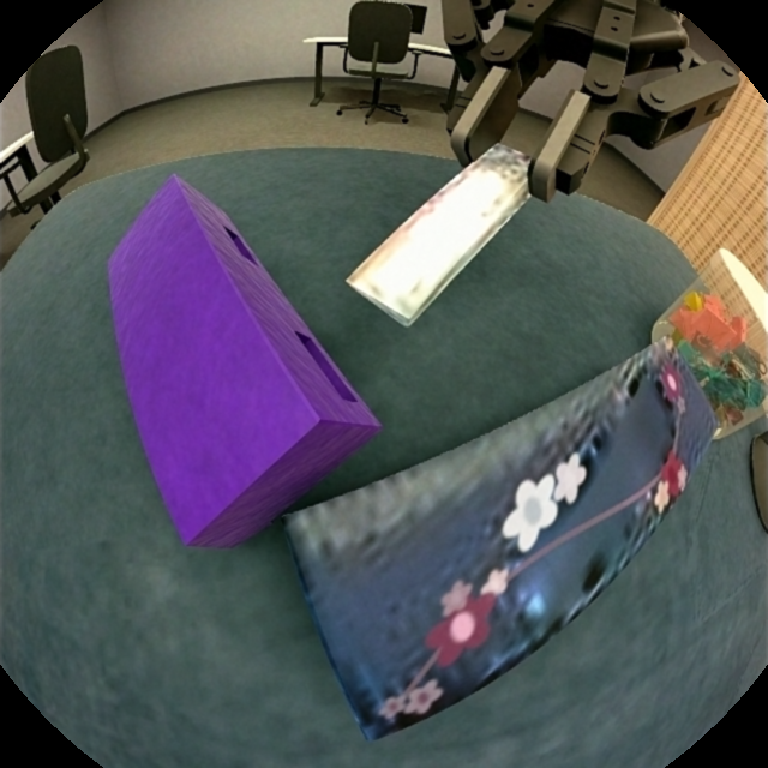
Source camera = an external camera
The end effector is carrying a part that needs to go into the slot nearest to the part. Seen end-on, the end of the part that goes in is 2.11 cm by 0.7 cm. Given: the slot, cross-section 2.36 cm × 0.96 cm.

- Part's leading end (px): [376, 306]
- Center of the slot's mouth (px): [324, 365]
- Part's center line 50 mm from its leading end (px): [481, 198]
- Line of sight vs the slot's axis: 77°
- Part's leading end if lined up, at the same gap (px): [382, 312]
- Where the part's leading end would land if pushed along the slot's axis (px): [319, 358]

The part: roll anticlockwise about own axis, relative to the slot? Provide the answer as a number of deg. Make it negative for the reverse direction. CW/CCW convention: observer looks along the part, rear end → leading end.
1

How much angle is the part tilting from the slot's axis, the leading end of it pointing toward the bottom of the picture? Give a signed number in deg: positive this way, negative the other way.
5

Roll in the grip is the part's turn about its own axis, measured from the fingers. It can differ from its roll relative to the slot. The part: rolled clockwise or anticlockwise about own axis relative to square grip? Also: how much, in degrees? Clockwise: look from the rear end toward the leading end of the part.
Anticlockwise, 1°

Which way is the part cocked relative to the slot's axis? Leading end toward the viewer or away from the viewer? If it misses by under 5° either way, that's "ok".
Toward

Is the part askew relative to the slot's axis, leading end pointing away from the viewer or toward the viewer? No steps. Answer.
Toward
